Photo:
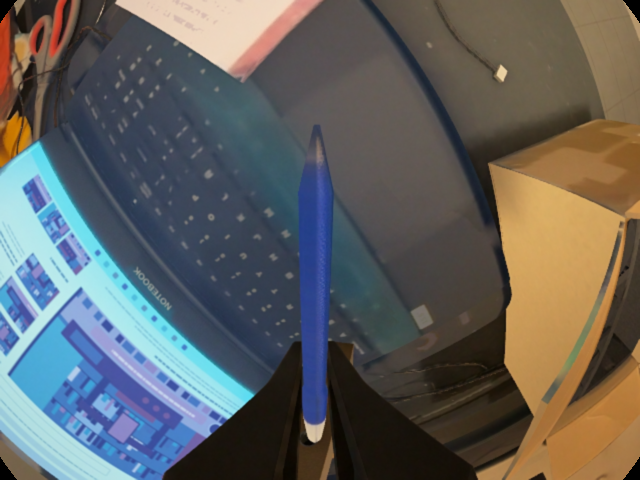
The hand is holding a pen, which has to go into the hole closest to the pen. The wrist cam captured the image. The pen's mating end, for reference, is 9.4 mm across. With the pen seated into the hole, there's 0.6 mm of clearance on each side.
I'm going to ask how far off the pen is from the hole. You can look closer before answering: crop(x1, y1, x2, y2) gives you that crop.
crop(280, 380, 380, 480)
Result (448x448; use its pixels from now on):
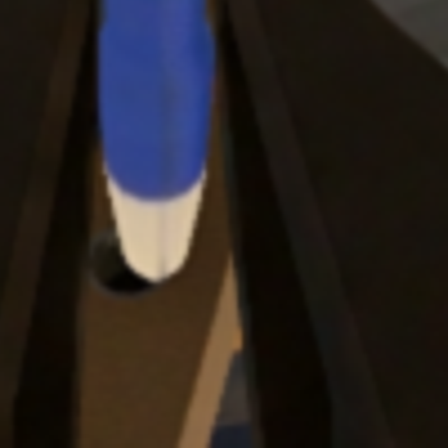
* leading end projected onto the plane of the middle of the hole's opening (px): (155, 272)
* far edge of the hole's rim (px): (121, 230)
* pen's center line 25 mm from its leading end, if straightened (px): (141, 197)
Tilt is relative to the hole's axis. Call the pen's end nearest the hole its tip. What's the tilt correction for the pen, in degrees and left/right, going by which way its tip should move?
4° right
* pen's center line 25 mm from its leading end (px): (155, 197)
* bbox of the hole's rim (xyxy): [89, 230, 166, 293]
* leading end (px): (155, 272)
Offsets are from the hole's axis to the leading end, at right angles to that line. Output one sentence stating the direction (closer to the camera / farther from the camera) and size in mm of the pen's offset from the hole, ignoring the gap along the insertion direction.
The pen is 2.5 mm closer to the camera.
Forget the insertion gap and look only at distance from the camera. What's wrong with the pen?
Too close to the camera.
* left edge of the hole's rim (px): (89, 267)
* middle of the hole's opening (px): (127, 261)
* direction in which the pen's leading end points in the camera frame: [-0.01, 0.92, 0.40]
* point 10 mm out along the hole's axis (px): (121, 233)
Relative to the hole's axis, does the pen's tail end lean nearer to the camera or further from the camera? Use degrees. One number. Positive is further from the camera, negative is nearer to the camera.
-1
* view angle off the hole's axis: 24°
